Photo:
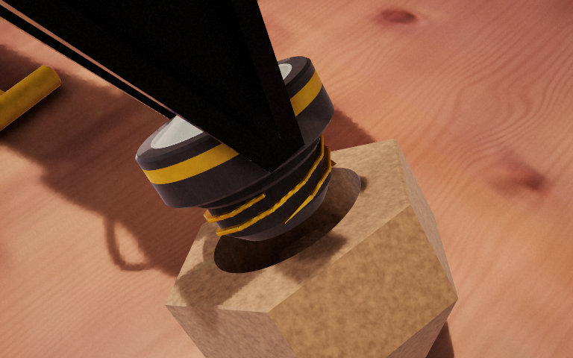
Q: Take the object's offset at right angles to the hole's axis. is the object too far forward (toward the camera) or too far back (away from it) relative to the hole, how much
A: too far forward, 15.7 mm

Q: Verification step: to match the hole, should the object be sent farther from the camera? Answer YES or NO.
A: YES

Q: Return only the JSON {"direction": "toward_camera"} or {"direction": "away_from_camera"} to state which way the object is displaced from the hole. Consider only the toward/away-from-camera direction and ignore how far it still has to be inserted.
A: {"direction": "toward_camera"}
